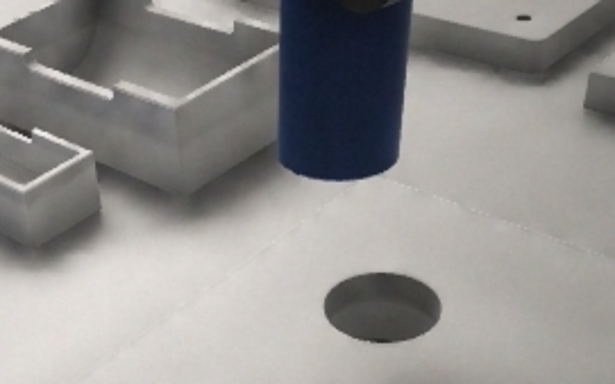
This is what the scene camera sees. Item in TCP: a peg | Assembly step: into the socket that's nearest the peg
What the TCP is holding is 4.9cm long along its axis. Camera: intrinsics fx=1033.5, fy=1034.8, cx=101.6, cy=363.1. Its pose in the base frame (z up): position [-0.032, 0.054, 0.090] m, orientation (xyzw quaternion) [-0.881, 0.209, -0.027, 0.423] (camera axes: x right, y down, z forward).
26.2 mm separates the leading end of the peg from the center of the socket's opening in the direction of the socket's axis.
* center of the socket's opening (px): (382, 305)
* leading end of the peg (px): (337, 158)
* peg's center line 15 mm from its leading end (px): (343, 48)
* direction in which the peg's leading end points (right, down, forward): [0.08, 0.83, 0.56]
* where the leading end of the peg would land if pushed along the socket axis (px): (334, 309)
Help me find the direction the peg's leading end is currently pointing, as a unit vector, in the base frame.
[-0.09, -0.08, -0.99]
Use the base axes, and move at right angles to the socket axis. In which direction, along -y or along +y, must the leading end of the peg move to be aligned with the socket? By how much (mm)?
-y, 3.0 mm
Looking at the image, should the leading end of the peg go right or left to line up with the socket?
right
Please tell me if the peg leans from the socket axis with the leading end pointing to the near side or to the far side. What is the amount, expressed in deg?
near side, 7 degrees
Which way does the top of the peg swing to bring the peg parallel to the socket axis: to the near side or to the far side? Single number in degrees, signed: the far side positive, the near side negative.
-7
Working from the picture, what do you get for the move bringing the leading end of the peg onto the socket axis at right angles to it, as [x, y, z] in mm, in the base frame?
[6.5, -3.0, 0.0]
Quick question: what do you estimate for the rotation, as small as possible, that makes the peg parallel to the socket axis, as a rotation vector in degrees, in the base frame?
[5, -5, 0]
